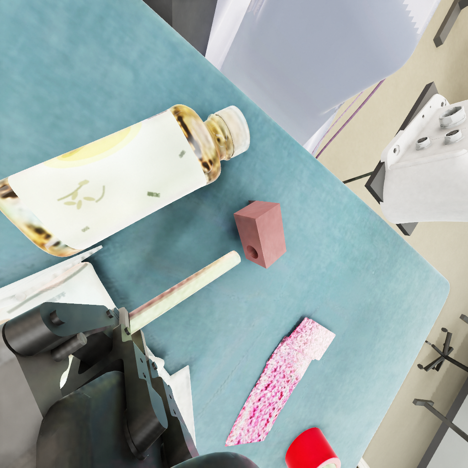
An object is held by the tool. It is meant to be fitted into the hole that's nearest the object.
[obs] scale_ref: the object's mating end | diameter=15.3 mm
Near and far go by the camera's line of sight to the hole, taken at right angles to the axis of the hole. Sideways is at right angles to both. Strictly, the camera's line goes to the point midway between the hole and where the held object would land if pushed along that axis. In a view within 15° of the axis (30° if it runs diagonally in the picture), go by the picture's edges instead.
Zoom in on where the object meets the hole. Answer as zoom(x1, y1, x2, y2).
zoom(180, 200, 280, 300)
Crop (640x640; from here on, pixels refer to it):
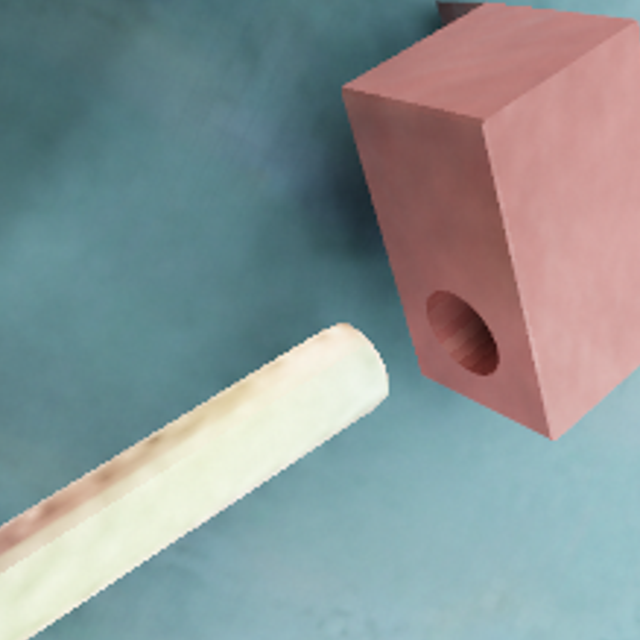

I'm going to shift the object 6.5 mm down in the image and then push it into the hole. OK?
No. Tilt the object's rear end 4° down in the image and 5° towards the camera, pivoting on its leading end. Then make that move, and guide it straight in.

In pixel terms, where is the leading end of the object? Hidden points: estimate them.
x=367, y=357

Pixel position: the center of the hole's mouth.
x=461, y=333

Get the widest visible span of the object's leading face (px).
88 px

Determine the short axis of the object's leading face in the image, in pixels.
29 px

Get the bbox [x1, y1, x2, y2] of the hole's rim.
[426, 290, 499, 375]

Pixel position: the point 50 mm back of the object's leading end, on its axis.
x=102, y=526

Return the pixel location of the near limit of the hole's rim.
x=482, y=318

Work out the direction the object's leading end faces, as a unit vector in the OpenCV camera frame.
[0.80, -0.46, 0.38]

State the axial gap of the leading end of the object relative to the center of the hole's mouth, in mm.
17.4 mm

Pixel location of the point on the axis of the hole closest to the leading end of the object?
x=390, y=389

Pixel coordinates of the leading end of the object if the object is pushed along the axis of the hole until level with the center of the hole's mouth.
x=439, y=303
